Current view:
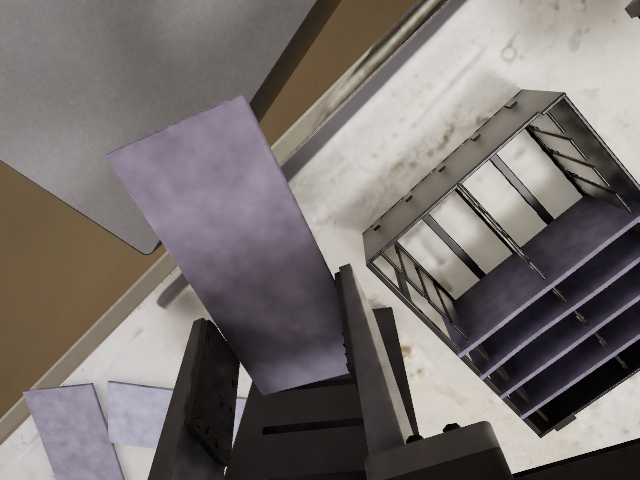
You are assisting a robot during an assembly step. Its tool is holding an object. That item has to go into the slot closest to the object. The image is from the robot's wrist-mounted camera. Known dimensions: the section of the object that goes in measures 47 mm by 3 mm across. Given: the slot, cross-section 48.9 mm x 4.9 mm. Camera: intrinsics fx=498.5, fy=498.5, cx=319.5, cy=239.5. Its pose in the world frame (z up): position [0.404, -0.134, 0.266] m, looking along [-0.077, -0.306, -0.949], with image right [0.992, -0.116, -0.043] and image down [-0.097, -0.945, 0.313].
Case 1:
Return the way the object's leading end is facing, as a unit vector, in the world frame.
[0.28, -0.95, -0.17]

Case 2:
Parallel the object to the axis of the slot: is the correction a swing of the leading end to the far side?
no

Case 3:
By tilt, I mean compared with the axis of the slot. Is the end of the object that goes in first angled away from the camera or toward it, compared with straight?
away

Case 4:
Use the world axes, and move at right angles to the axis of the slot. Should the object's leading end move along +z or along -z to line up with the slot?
-z

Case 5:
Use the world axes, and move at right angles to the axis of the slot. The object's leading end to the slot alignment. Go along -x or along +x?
-x

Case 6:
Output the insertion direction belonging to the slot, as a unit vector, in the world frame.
[0.03, -1.00, 0.00]

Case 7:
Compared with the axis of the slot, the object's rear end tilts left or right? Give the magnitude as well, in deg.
15.6° left

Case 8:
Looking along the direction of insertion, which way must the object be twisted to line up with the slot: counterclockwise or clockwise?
counterclockwise

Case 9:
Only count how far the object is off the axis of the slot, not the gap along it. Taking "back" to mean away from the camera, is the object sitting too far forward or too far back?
too far forward

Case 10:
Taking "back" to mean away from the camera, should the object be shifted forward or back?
back

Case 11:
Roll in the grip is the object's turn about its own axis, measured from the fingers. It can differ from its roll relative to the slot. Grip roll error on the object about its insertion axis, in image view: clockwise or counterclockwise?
clockwise

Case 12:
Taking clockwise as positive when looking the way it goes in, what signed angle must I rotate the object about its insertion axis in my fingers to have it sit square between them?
-5.8°
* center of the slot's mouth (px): (321, 425)
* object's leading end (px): (317, 379)
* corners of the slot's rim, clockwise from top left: (263, 426), (382, 415), (383, 423), (261, 435)
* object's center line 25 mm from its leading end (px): (290, 332)
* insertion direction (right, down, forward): [0.15, 0.94, 0.30]
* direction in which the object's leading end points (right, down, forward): [0.39, 0.81, 0.43]
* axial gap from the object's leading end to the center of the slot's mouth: 23.1 mm
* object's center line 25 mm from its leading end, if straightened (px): (307, 321)
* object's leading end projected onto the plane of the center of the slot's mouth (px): (326, 429)
